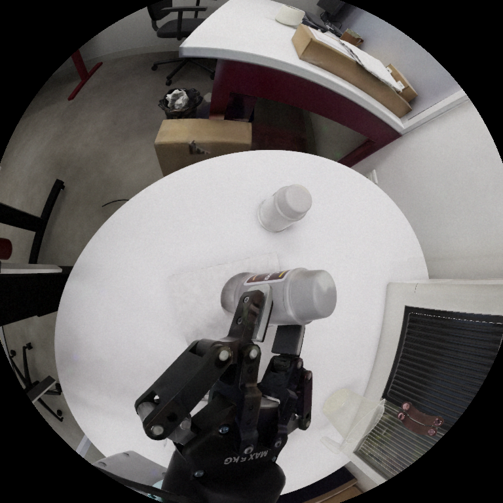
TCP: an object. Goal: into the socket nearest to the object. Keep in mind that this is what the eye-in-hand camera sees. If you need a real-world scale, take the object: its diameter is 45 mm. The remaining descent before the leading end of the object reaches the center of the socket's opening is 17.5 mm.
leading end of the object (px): (255, 300)
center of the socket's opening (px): (247, 298)
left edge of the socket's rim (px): (220, 299)
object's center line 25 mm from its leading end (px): (276, 299)
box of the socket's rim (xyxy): [220, 272, 272, 324]
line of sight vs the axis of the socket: 17.0°
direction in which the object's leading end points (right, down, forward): [-0.63, 0.22, 0.74]
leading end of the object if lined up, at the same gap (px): (252, 302)
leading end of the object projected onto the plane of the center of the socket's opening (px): (249, 296)

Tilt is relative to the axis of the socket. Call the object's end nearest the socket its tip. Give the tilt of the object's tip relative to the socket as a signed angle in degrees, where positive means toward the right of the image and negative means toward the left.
-24.5°

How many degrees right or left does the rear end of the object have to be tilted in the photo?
24.5° left.

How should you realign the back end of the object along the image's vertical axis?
Tilt it down

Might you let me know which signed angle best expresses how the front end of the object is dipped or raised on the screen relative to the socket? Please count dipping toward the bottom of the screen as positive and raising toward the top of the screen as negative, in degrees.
+9.2°

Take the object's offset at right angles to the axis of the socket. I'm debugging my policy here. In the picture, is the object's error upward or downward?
Upward
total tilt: 26.3°
